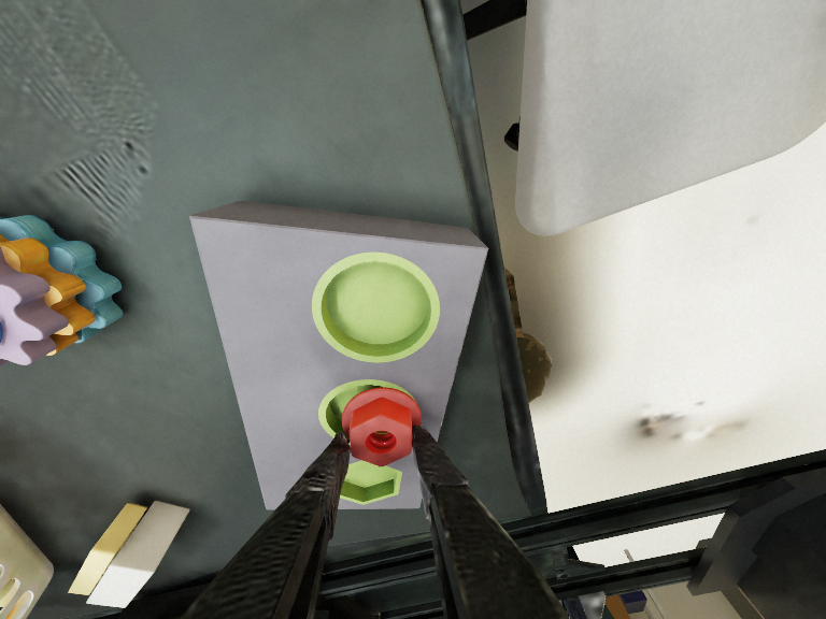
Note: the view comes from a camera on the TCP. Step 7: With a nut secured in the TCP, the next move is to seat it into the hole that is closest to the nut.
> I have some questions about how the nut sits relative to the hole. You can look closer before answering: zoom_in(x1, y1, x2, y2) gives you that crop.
zoom_in(250, 270, 480, 500)
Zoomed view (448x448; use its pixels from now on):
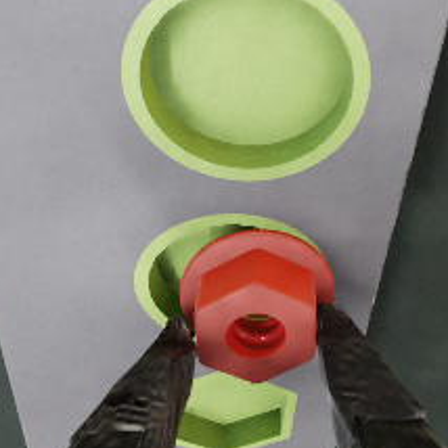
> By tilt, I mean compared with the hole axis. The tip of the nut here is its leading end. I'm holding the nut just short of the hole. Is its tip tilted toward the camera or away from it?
Away from the camera.
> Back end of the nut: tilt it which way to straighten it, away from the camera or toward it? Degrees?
Away from the camera, 8°
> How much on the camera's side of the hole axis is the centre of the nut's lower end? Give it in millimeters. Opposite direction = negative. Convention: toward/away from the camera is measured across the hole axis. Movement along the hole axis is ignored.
1.7
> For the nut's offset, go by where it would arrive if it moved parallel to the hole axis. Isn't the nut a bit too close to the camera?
Yes
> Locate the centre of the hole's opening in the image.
(233, 286)
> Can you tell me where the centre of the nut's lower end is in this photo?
(258, 289)
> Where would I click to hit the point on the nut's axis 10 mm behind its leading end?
(256, 325)
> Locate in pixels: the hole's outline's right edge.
(316, 287)
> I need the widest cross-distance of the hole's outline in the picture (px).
169
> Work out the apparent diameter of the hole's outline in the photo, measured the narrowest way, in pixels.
114
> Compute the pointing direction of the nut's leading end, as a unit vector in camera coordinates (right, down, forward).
[-0.07, -0.37, 0.93]
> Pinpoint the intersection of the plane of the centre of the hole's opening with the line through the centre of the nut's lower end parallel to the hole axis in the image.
(258, 281)
